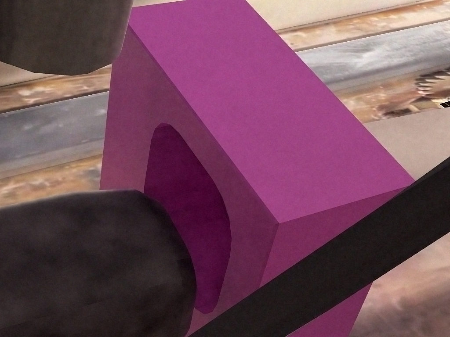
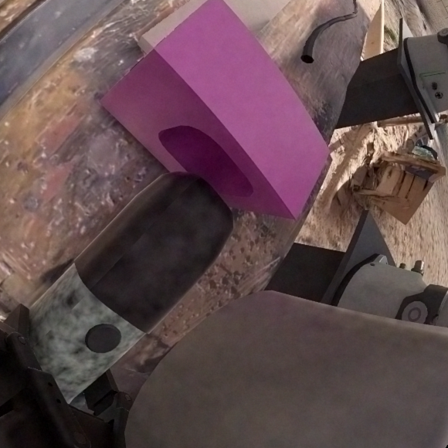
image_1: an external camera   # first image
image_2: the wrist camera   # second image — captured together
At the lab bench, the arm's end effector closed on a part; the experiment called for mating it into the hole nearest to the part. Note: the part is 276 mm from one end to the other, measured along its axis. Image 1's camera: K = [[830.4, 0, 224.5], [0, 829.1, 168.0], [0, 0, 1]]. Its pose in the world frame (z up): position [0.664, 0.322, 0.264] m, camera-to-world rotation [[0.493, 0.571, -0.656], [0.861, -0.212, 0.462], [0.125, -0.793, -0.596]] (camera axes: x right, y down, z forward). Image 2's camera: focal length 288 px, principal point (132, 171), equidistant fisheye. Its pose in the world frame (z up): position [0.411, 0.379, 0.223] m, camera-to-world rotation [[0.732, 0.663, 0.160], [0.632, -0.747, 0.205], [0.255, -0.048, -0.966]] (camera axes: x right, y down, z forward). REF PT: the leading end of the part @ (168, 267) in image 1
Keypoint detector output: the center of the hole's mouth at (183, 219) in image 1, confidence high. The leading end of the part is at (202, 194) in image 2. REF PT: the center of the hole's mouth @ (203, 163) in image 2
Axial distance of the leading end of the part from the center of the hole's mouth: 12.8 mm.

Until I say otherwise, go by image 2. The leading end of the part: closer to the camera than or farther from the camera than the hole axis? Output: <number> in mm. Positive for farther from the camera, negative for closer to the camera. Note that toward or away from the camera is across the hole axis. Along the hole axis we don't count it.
11.5
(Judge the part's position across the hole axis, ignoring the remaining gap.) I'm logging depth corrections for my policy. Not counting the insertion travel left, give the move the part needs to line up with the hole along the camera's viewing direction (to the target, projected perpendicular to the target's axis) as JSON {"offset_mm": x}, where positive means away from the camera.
{"offset_mm": -11.5}
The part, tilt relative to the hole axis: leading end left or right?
Right
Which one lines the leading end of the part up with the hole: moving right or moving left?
Left
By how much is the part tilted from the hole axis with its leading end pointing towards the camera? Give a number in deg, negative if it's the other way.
0
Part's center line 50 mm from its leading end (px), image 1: (28, 303)
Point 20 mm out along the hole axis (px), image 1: (133, 232)
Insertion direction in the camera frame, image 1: [0.86, -0.21, 0.46]
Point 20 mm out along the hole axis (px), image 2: (184, 188)
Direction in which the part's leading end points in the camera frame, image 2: [0.68, -0.71, 0.20]
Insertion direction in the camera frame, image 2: [0.63, -0.75, 0.20]
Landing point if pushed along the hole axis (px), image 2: (214, 179)
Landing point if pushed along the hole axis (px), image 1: (200, 257)
